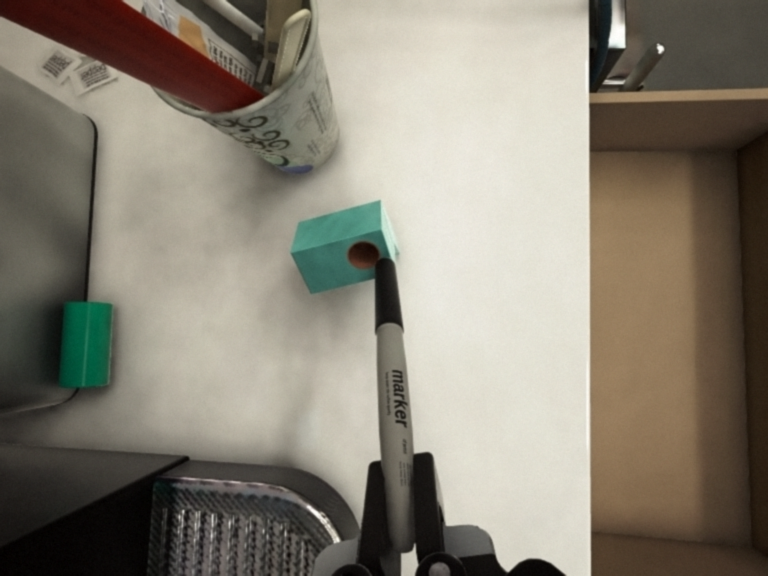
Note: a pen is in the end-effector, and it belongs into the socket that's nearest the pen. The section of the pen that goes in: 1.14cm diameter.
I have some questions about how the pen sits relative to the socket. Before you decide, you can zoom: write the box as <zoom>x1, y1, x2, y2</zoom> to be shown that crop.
<zoom>310, 200, 440, 330</zoom>
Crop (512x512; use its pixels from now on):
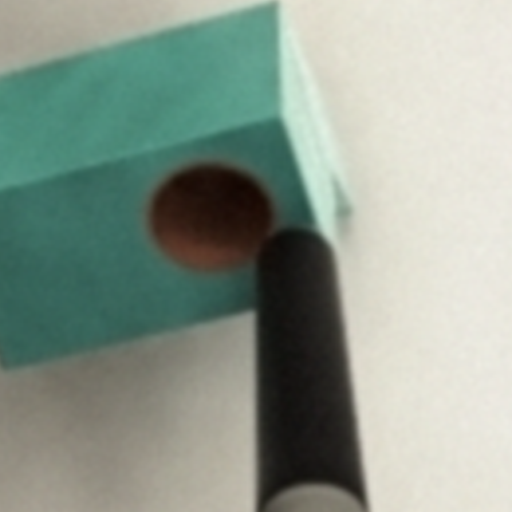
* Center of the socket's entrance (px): (211, 218)
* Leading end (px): (295, 250)
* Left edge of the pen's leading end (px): (258, 251)
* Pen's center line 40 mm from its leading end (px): (308, 450)
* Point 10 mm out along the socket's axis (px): (210, 260)
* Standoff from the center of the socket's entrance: 0.15 cm
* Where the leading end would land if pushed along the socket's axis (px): (295, 244)

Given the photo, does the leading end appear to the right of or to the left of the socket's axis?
Right

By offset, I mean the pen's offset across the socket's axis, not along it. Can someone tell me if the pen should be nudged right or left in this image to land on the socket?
It should be nudged left.

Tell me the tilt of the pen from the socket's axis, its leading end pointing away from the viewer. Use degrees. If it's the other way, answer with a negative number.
-1

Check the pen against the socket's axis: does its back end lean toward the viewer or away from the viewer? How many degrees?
Away, 1°

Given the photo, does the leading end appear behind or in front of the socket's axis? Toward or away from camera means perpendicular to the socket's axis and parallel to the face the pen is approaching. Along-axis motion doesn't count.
Behind
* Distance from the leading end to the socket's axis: 1.19 cm
